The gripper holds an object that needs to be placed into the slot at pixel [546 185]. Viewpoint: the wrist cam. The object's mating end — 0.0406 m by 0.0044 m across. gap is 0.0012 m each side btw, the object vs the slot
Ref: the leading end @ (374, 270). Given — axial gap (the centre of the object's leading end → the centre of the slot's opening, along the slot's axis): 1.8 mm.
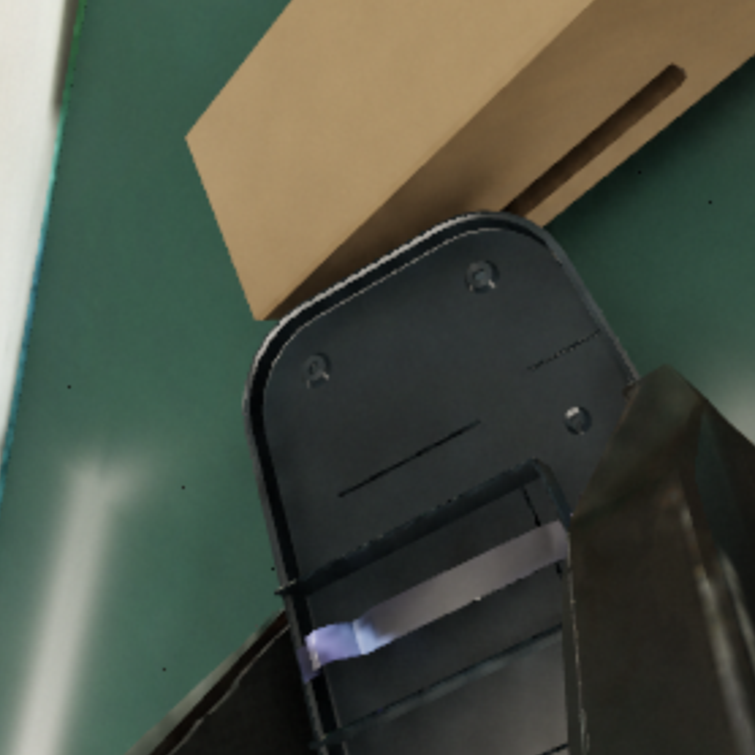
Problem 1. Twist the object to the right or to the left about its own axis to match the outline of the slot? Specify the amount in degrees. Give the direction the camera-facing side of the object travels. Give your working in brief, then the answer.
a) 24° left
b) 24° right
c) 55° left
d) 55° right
Across its leading end, its midline runs from (271, 330) to (481, 207)
Matched to the slot, that would run from (304, 340) to (454, 189)
So it's rolled about 24° to the right
Answer: a
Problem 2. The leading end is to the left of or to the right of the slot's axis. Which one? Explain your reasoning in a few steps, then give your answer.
Leading end at (374, 270), slot at (546, 185)
Gap along the axis ≈ 1.8 mm
Pushed straight in, it lands at (367, 257)
Its miss has a component of 190.7 px to the left
Scale that way ≈ 8.13 px/mm
Offset = 190.7 / 8.13 = 23.5 mm
Answer: Left
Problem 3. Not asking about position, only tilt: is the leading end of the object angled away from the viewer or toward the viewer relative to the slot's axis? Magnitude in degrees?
Away, 10°
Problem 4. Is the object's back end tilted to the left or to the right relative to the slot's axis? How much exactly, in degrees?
Left, 2°
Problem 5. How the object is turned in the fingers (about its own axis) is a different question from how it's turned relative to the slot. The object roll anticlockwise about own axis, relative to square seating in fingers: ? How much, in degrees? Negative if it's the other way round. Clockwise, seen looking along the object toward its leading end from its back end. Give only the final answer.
-15
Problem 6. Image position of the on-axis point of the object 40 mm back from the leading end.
(520, 639)
